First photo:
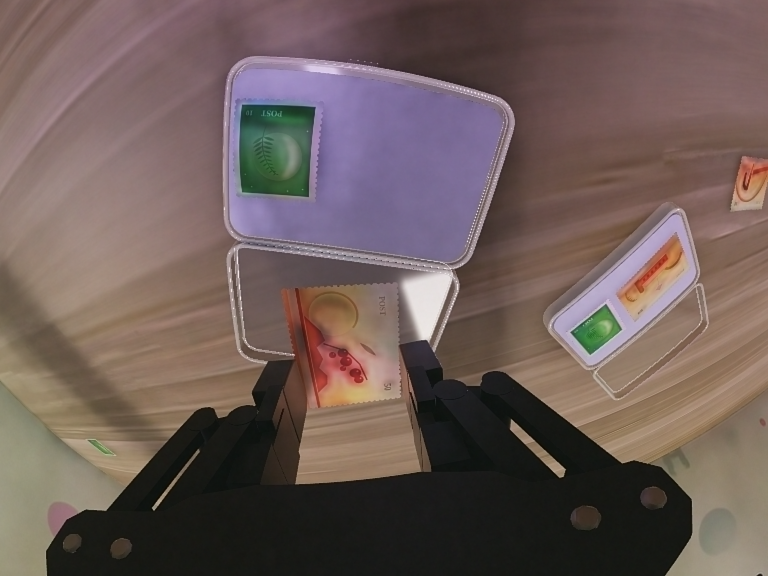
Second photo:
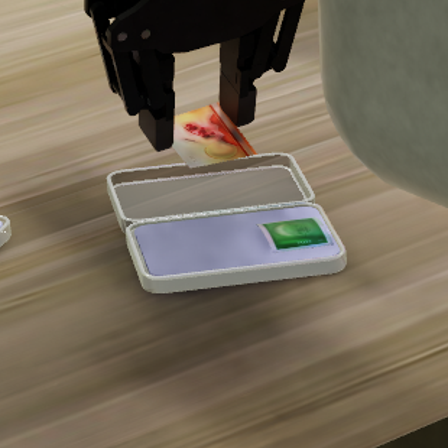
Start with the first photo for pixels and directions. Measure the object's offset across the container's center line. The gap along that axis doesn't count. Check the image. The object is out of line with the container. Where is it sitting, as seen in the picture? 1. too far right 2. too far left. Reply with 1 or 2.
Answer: 1

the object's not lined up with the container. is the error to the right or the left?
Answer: to the right

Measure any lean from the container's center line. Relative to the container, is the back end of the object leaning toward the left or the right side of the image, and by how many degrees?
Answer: Toward the right side, 2 degrees

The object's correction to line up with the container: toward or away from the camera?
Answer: Toward

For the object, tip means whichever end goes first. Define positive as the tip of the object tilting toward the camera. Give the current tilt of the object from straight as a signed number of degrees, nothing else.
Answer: -13

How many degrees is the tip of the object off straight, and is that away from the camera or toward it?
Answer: 13°, away from the camera

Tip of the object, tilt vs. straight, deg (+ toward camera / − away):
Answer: -13°
